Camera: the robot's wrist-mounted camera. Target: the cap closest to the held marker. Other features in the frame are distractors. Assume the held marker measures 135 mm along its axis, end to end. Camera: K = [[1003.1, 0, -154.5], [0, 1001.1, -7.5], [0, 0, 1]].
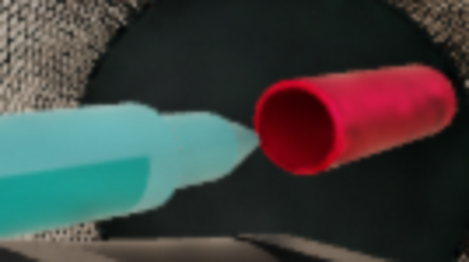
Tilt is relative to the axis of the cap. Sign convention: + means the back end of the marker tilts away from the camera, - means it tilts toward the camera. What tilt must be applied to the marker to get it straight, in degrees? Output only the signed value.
+7
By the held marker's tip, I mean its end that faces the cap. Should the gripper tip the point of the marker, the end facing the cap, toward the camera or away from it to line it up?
Toward the camera
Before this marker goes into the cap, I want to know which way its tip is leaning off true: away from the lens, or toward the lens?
Away from the lens
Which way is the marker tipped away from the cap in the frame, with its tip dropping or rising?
dropping
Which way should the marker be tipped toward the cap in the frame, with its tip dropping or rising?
rising
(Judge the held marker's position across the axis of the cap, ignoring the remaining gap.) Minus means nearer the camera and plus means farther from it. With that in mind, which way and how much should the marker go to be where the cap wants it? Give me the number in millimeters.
-4.9 mm
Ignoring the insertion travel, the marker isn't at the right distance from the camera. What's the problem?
It's too far from the camera.
